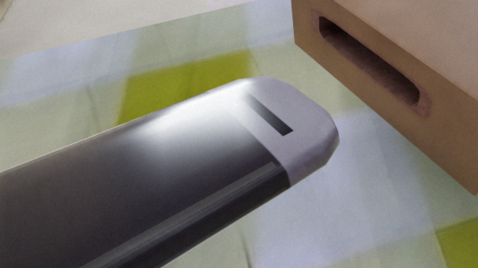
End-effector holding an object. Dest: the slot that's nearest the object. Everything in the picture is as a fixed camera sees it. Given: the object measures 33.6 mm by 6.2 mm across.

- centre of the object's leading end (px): [307, 103]
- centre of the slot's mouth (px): [364, 58]
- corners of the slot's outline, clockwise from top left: [318, 11], [421, 87], [416, 112], [319, 35]
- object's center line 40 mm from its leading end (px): [77, 214]
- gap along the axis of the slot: 15.3 mm
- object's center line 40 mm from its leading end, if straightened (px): [79, 217]
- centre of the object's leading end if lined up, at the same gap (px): [306, 85]
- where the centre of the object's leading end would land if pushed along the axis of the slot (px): [362, 75]
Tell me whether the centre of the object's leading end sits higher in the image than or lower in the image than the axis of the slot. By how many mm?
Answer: lower, 3.3 mm
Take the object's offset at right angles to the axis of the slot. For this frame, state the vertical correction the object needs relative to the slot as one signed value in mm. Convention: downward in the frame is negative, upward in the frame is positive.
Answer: +3.3 mm
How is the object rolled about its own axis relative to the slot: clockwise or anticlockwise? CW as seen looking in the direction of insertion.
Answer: anticlockwise
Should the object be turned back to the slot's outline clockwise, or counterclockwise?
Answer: clockwise
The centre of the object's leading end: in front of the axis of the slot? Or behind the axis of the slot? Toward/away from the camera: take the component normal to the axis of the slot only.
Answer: behind
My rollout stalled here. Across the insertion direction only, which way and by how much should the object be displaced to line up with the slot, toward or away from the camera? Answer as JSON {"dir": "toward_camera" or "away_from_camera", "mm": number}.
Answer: {"dir": "toward_camera", "mm": 3.9}
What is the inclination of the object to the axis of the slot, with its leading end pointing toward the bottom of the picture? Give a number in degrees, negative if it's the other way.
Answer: 0.8
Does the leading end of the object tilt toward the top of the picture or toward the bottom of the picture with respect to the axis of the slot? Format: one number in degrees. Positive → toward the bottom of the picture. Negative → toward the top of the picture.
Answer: 0.8
